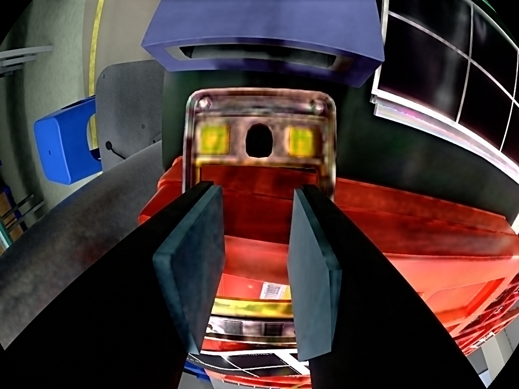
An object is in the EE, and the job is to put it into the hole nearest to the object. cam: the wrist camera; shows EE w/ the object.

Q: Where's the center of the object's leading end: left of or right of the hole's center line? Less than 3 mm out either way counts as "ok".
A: right
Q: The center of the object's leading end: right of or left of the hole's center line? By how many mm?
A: right, 4.2 mm
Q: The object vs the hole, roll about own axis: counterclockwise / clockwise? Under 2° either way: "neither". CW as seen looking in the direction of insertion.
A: clockwise
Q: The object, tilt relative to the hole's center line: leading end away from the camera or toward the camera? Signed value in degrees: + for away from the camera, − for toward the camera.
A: 1
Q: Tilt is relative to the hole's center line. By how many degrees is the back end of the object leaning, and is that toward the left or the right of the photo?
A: 6°, toward the right.
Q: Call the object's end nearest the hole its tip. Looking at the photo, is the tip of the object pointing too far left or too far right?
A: It's pointing too far left.
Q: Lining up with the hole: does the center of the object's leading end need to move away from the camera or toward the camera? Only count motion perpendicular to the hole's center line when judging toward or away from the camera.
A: toward
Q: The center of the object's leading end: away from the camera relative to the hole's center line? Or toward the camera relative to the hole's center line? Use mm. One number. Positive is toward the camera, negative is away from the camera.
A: -2.6
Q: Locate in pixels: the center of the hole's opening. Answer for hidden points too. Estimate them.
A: [254, 51]
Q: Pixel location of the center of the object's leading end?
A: [261, 89]
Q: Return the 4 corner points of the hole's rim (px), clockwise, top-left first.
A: [178, 47], [337, 55], [330, 68], [187, 58]
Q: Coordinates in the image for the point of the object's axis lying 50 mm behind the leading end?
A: [255, 241]
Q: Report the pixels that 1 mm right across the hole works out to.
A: 3.0
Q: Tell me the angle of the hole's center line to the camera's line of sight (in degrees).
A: 57°
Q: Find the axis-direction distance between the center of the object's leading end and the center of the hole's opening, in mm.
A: 13.3 mm
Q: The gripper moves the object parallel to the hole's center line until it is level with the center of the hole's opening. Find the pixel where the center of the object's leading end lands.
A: [266, 57]
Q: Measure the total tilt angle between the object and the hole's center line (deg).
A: 6°
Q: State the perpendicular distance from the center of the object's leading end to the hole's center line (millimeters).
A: 4.9 mm
